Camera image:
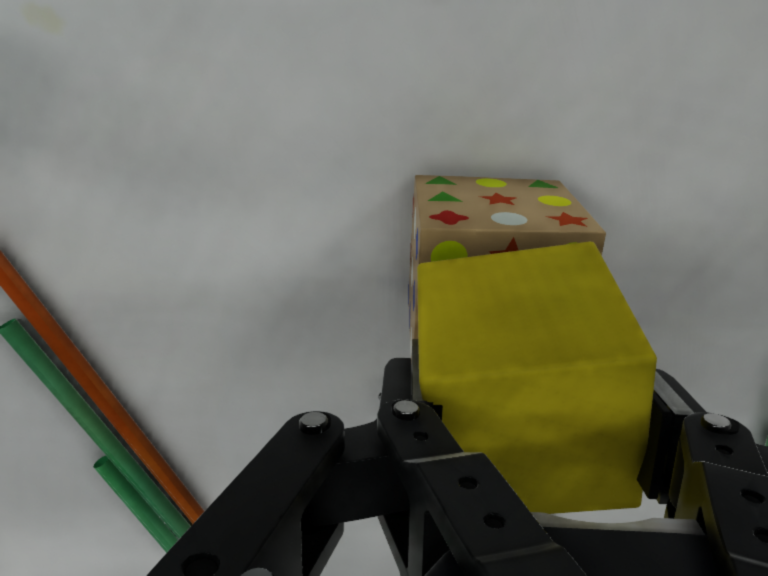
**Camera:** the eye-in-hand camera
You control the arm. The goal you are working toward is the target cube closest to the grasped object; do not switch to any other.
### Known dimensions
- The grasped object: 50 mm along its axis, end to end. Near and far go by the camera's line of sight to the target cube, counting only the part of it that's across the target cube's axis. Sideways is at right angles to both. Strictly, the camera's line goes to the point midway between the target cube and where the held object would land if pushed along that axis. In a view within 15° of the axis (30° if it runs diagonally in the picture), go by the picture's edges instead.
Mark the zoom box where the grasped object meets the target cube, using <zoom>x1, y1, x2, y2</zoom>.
<zoom>410, 180, 740, 510</zoom>
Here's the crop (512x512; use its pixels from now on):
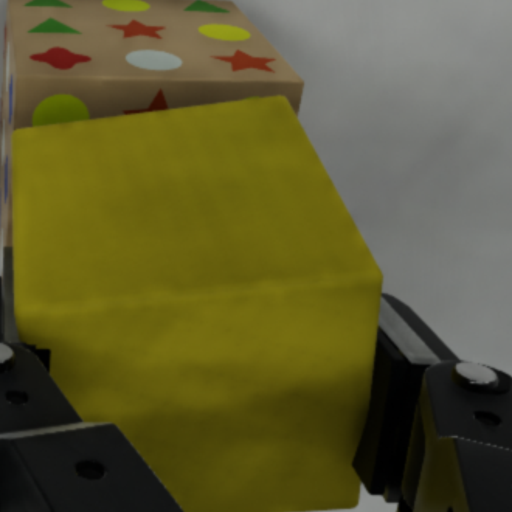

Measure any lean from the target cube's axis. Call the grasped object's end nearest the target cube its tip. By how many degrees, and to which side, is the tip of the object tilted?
3.7° to the right

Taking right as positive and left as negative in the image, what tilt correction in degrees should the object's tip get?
-3.7°

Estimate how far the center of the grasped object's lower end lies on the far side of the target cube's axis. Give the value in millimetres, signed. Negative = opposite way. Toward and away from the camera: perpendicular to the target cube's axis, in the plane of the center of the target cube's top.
1.0

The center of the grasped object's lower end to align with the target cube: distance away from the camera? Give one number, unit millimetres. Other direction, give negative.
-1.0

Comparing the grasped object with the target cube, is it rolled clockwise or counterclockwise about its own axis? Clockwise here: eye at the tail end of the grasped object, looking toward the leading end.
Counterclockwise

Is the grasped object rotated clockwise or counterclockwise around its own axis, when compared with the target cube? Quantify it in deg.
10.8 degrees counterclockwise

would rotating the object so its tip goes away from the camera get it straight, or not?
yes

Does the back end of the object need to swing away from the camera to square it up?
No

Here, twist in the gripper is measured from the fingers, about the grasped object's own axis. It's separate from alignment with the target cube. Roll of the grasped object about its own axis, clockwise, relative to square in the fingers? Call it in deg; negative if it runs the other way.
-10.2

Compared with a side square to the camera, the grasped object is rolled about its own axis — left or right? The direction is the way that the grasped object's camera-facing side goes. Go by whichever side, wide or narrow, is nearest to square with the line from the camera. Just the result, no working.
Right
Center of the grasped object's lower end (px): (152, 218)
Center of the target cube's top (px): (146, 205)
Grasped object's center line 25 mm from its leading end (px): (173, 304)
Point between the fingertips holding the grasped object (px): (162, 299)
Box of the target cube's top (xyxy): [3, 76, 309, 318]
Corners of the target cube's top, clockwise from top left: (16, 76), (309, 83), (259, 318), (3, 312)
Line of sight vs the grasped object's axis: 37.3 degrees
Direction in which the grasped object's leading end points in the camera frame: [0.04, -0.55, 0.84]
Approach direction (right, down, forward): [0.01, -0.46, 0.89]
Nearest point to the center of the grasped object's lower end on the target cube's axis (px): (149, 215)
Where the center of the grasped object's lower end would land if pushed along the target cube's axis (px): (149, 209)
